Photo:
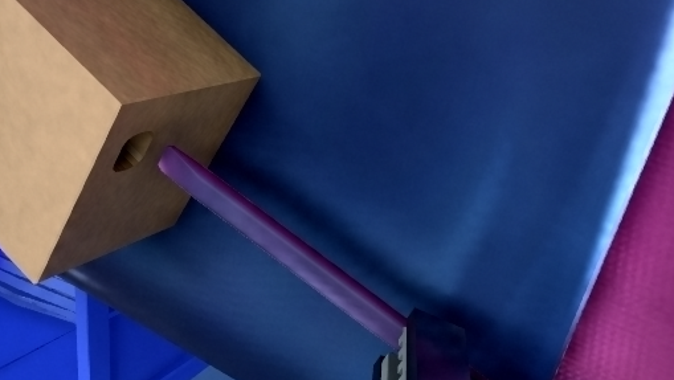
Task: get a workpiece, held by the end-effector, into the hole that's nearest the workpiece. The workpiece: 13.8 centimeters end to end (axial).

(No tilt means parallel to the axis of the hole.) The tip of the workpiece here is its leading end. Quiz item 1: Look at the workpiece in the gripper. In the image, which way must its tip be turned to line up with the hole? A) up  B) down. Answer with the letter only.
A
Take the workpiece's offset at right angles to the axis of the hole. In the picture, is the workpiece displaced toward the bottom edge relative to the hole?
No
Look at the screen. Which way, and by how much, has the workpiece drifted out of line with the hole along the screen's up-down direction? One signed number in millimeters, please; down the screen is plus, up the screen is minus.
-4 mm
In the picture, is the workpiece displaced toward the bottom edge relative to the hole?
No
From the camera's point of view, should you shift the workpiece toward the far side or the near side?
The near side
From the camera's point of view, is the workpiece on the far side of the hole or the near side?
The far side
